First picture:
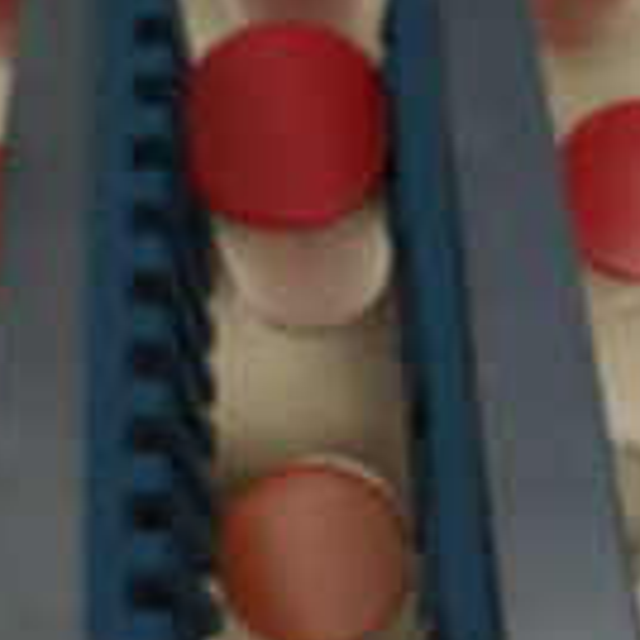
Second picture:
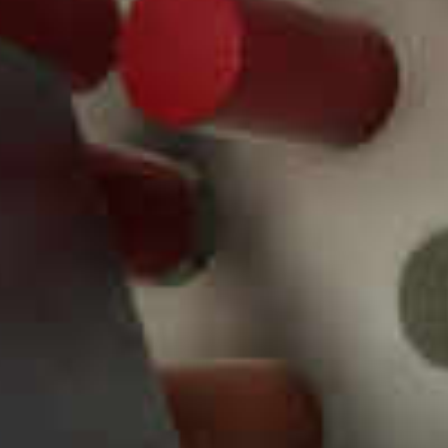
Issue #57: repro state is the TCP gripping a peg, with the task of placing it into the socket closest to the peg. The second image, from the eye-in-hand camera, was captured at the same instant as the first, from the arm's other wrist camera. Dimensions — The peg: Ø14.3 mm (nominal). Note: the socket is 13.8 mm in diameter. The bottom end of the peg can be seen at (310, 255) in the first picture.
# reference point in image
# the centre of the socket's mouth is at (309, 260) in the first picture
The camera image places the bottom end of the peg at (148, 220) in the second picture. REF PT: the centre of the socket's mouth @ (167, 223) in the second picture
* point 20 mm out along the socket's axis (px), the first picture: (299, 228)
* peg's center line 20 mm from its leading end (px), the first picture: (299, 200)
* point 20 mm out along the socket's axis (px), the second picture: (49, 213)
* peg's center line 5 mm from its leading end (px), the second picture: (118, 215)
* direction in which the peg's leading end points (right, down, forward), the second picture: [0.73, 0.12, 0.67]
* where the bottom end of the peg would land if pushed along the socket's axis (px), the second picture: (168, 222)
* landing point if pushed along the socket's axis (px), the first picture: (312, 260)

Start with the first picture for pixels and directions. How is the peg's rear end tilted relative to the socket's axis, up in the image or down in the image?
up

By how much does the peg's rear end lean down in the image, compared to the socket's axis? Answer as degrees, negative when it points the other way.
-5

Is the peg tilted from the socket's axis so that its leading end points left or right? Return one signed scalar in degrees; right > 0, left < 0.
0
